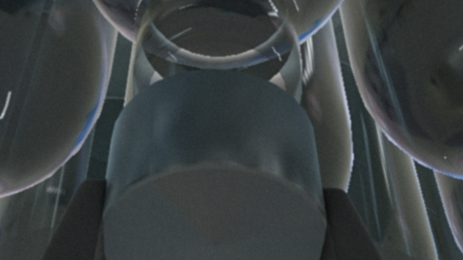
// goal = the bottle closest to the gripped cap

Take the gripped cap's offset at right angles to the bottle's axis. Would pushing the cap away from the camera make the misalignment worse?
Yes
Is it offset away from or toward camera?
Away
